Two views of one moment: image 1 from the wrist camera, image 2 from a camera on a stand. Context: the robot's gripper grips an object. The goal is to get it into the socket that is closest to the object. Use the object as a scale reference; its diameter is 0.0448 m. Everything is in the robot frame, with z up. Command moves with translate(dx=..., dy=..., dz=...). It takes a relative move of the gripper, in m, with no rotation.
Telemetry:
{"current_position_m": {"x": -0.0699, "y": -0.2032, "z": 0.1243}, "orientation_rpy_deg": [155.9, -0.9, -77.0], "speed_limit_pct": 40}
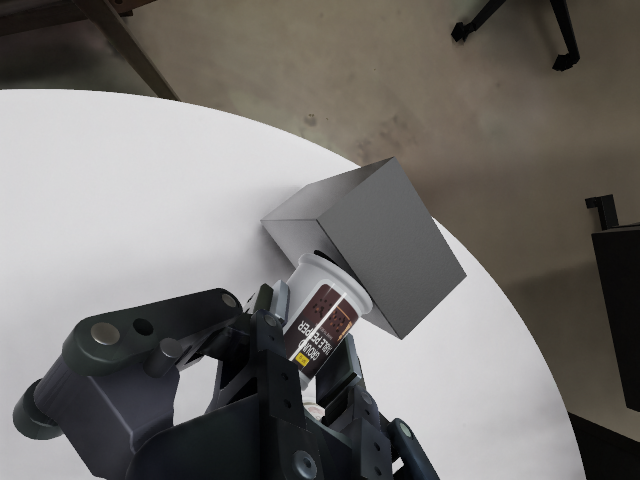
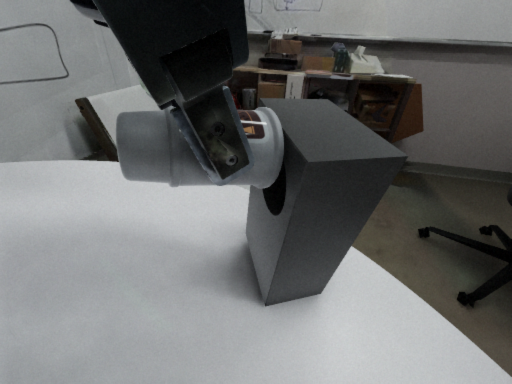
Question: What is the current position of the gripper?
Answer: {"x": -0.0699, "y": -0.2032, "z": 0.1243}
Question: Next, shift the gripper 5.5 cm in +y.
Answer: translate(dx=0.0000, dy=0.0550, dz=0.0000)
